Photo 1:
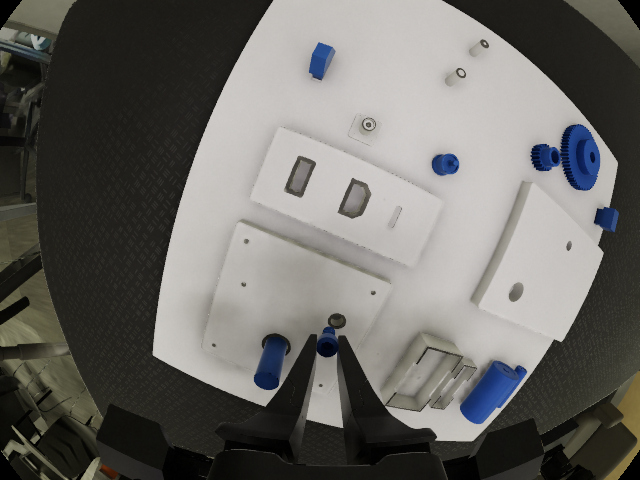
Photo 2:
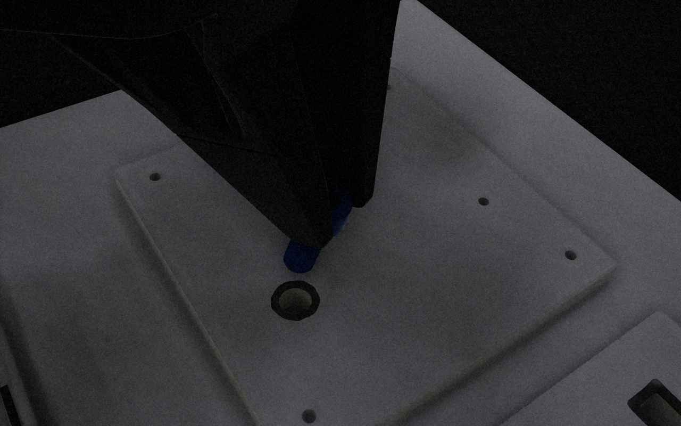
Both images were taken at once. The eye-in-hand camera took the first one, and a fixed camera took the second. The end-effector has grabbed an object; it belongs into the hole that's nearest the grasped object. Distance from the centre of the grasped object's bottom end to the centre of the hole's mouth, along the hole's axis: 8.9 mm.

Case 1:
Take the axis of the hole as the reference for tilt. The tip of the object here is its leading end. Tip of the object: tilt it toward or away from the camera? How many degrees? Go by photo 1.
Toward, 13°

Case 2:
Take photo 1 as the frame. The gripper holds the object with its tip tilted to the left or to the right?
The tip is tilted to the right.

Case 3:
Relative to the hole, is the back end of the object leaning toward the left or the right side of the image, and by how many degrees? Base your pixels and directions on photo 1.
Toward the left side, 3 degrees

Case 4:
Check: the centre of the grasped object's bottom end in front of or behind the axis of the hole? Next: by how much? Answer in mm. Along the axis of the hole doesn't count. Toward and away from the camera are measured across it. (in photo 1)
3 mm behind

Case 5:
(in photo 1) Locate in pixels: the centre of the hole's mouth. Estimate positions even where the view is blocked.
[337, 321]

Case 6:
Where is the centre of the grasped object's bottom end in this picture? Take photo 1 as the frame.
[328, 331]

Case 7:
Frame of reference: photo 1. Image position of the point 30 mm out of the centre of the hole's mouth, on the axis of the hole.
[339, 345]

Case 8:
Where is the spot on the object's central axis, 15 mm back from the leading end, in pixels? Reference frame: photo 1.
[328, 339]

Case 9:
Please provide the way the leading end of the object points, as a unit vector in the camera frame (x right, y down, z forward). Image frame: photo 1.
[0.07, 0.02, 1.00]

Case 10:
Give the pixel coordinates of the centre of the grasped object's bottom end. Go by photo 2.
[298, 260]

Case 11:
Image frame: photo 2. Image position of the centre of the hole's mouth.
[295, 299]

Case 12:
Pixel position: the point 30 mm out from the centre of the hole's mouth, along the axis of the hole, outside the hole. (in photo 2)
[296, 229]

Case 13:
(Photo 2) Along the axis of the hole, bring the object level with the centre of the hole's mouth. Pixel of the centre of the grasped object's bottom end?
[298, 279]

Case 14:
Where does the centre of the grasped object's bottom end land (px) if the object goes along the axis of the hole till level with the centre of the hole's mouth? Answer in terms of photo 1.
[328, 325]
